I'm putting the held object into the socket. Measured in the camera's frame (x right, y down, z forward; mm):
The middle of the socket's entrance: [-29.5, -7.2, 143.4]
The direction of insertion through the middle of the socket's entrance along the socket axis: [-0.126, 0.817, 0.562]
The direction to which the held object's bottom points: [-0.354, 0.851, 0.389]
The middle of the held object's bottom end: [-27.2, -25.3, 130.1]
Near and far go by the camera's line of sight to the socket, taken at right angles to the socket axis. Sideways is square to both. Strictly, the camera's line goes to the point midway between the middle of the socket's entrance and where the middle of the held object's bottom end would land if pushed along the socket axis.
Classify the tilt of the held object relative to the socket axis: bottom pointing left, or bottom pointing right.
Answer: Left

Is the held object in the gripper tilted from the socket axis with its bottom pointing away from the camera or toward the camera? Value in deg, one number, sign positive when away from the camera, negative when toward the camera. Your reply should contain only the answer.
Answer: -7

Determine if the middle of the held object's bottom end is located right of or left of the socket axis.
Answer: Left

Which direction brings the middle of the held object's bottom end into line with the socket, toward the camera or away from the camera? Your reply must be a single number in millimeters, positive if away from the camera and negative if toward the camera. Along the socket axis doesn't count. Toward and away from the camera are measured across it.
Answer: +0.6
